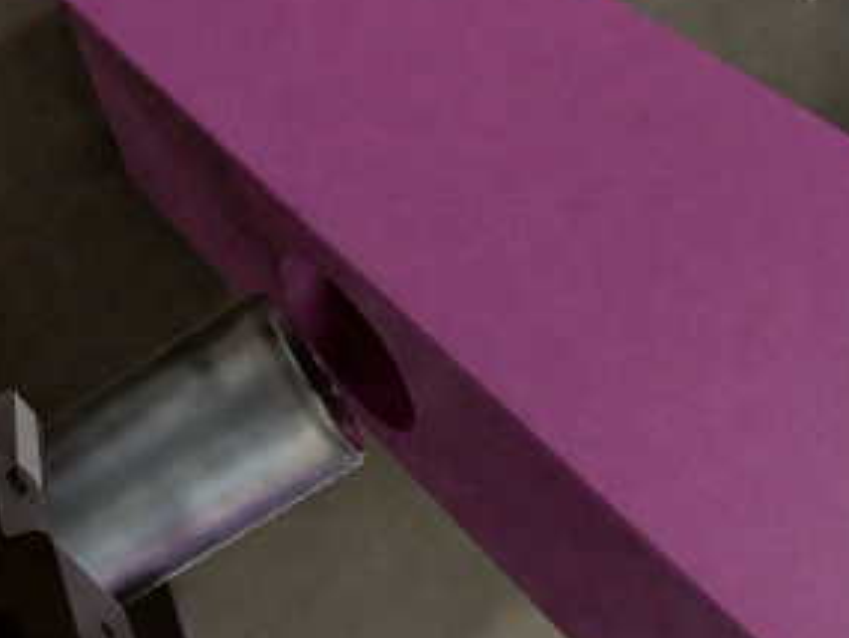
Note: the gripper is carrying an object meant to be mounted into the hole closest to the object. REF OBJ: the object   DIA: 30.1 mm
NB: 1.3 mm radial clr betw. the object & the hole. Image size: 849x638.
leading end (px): (313, 372)
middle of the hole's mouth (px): (345, 345)
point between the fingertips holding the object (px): (46, 539)
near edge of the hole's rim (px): (371, 326)
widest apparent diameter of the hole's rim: 214 px
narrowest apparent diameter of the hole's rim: 59 px
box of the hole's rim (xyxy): [280, 256, 415, 431]
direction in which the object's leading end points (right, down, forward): [0.83, -0.53, -0.20]
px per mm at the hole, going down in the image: 6.5
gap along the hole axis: 7.6 mm
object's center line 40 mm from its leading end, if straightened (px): (90, 533)
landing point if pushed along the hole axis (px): (353, 343)
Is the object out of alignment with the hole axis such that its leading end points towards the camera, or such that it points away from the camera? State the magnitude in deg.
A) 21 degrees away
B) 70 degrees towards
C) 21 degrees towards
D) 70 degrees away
C
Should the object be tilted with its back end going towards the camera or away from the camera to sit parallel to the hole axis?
towards
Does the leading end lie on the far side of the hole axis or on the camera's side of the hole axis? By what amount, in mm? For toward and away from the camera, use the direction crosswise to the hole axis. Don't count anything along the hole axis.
camera's side, 4.3 mm
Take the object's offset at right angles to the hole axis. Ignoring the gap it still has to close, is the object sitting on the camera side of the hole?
Yes
